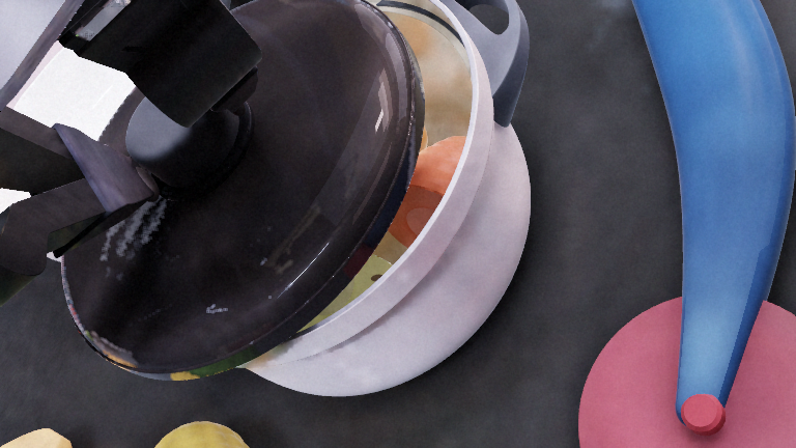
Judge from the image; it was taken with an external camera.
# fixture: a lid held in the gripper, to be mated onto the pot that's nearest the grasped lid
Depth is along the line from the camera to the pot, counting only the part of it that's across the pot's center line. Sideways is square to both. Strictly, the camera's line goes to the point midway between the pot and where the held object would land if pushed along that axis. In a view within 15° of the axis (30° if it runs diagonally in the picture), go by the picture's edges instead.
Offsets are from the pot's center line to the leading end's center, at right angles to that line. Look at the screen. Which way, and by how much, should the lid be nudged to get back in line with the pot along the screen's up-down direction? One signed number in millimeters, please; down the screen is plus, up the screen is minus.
-12.7 mm

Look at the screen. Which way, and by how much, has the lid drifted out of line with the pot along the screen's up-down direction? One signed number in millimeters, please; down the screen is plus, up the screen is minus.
+12.7 mm

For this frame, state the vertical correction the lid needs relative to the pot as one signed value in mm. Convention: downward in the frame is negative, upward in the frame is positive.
+12.7 mm

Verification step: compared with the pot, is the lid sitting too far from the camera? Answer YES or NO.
YES

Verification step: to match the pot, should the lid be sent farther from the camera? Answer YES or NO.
NO

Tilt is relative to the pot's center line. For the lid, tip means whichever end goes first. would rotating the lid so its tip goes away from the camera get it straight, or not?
yes
